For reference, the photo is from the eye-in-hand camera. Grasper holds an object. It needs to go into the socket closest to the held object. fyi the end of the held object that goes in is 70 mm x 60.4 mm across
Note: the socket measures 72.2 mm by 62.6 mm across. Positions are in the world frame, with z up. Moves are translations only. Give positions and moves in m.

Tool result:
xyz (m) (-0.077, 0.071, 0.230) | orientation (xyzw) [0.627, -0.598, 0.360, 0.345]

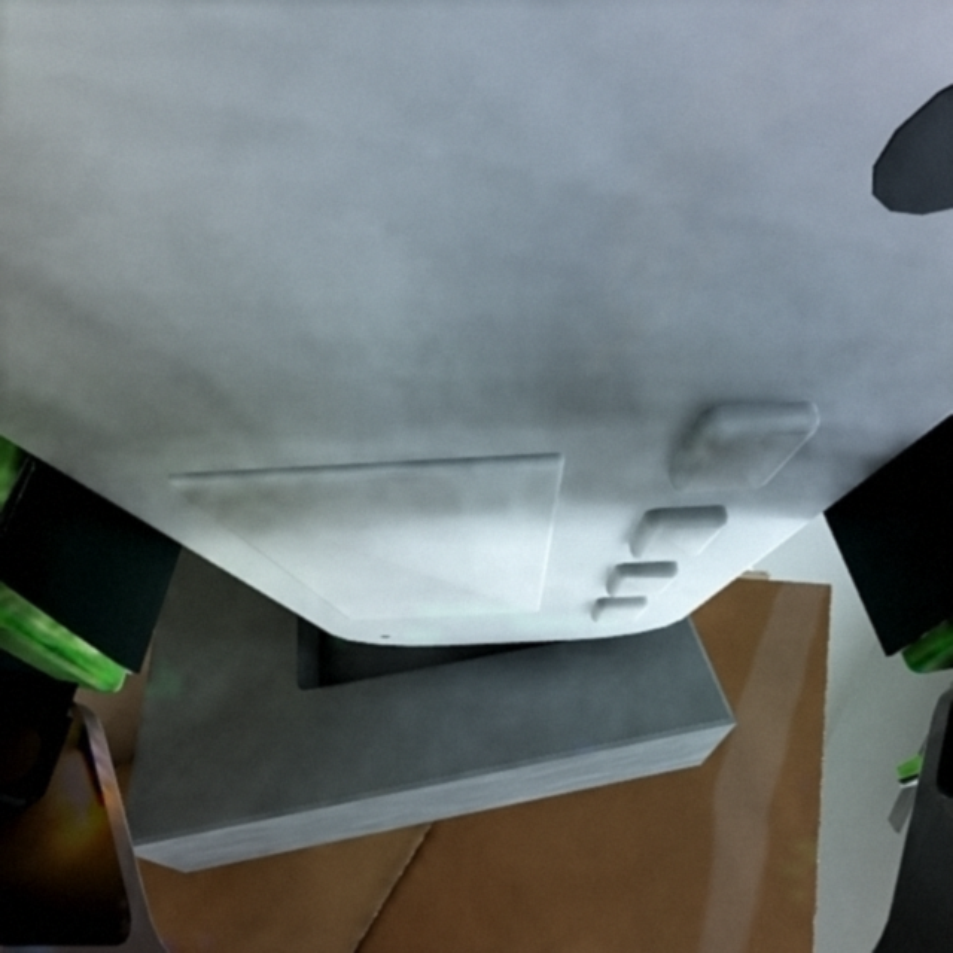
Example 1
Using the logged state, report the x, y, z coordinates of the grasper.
(-0.077, 0.071, 0.230)
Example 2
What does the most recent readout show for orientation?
[0.627, -0.598, 0.360, 0.345]
